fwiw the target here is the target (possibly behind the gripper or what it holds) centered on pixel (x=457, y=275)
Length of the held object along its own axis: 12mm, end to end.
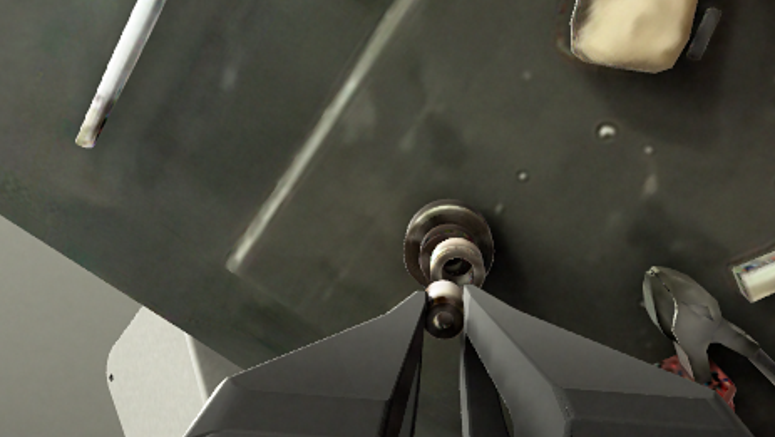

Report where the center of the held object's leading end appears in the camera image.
x=443, y=297
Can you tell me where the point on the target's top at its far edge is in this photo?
x=458, y=300
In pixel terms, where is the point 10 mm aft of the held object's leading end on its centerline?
x=443, y=318
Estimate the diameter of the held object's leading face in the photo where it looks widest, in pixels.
40
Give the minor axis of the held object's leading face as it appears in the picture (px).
36
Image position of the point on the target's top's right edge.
x=485, y=274
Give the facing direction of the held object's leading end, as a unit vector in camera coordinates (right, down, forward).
[0.02, -0.21, 0.98]
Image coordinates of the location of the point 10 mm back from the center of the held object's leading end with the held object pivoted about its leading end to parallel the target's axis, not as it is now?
x=443, y=317
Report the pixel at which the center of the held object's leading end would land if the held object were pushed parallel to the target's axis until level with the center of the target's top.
x=443, y=289
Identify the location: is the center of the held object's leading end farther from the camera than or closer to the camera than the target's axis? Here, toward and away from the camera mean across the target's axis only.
Farther
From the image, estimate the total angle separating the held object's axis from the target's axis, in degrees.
1
